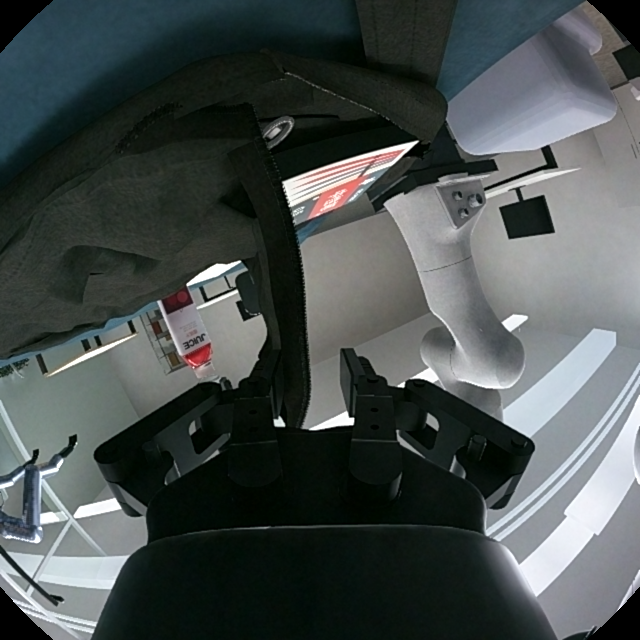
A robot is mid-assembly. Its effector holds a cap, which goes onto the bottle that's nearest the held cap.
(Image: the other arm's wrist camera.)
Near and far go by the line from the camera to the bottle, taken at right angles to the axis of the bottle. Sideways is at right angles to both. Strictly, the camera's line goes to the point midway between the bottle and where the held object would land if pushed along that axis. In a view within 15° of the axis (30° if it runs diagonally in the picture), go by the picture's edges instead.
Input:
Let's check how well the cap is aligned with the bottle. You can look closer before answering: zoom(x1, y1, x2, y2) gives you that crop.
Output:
zoom(160, 320, 260, 420)
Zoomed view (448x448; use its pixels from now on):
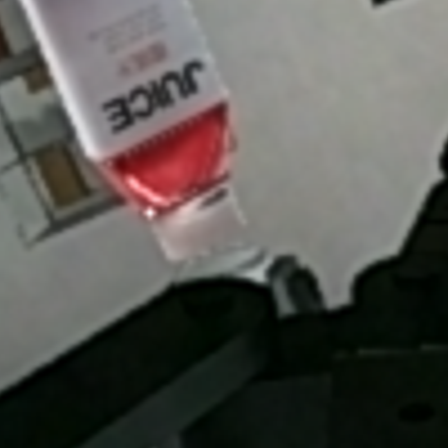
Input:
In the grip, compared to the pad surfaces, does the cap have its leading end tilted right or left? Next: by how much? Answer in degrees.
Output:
Can't tell exactly from this view: probably between 29° left and 54° right. I'd look again from closer, or from another side.
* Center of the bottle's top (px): (207, 241)
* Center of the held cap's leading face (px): (218, 261)
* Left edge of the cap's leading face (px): (171, 278)
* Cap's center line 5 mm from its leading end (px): (222, 272)
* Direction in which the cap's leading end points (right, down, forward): [-0.24, -0.95, -0.17]
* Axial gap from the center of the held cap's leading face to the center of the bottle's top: 9.7 mm
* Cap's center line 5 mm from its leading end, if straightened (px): (224, 272)
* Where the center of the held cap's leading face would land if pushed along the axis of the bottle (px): (208, 239)
